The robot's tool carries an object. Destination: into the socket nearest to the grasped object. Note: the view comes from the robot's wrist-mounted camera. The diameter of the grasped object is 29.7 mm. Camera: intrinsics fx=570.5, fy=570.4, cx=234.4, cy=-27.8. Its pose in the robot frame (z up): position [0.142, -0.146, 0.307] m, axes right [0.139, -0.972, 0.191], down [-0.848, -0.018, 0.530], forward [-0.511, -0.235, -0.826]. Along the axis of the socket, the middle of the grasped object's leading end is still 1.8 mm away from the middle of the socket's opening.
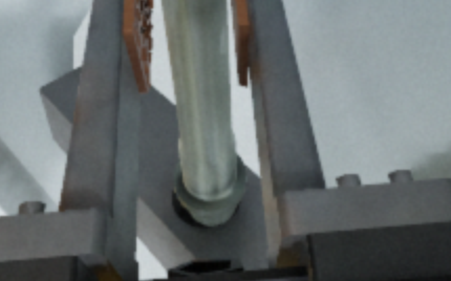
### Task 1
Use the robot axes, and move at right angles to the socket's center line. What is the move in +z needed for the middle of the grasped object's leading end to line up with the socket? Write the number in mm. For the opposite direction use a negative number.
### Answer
-5
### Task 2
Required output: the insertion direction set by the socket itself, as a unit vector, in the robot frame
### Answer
[-0.99, -0.17, 0.00]
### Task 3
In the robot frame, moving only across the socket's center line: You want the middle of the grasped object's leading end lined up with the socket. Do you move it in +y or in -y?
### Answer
+y
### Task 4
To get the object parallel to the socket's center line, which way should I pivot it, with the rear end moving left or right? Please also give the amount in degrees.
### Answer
right, 1°
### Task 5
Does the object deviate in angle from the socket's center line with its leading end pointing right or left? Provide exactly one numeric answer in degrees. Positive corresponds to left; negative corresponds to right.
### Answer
-1
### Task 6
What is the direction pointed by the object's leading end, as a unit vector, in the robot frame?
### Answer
[-0.97, -0.19, -0.15]
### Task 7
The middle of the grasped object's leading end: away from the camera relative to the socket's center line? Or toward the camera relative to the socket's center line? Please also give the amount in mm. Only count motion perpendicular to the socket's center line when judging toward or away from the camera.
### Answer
toward, 5 mm
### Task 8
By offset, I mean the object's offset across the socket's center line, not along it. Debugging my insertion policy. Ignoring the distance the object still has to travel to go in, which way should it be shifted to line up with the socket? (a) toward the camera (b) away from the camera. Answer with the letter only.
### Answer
b
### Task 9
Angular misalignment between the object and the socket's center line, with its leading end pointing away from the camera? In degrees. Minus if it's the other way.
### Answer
8
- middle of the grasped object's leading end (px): (212,202)
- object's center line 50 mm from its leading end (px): (206,138)
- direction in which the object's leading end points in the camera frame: [0.02, 0.75, 0.66]
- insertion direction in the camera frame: [0.02, 0.84, 0.54]
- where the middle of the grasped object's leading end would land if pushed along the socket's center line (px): (212,205)
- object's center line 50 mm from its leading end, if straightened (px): (206,122)
